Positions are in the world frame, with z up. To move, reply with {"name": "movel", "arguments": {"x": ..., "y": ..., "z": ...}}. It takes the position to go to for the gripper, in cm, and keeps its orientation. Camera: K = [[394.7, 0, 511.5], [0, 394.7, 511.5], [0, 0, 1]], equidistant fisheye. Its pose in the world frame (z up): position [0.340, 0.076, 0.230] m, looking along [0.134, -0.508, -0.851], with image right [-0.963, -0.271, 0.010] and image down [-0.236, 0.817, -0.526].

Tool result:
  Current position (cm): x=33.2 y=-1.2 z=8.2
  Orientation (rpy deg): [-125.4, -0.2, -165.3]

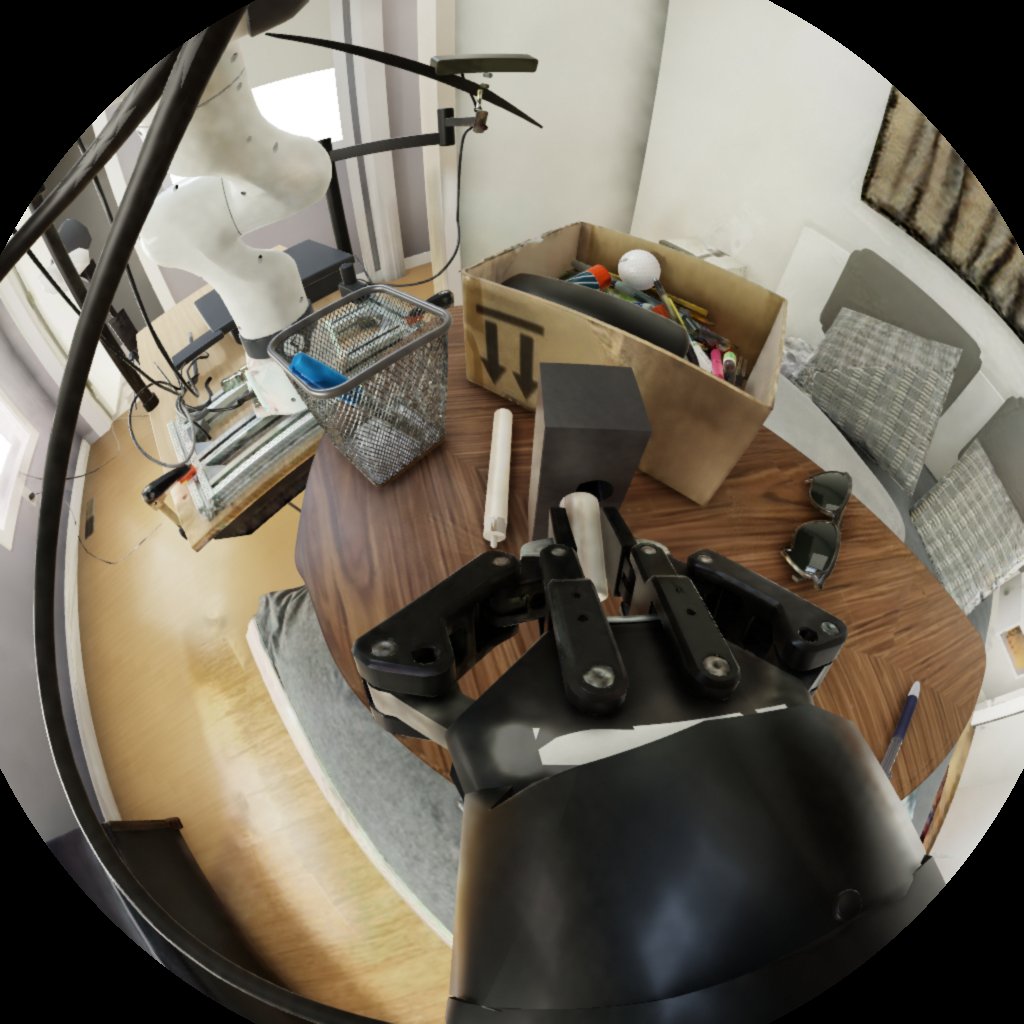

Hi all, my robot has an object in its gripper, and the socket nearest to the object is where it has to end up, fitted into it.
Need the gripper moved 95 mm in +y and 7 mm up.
{"name": "movel", "arguments": {"x": 33.2, "y": 8.3, "z": 8.9}}
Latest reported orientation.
[-125.4, -0.2, -165.3]
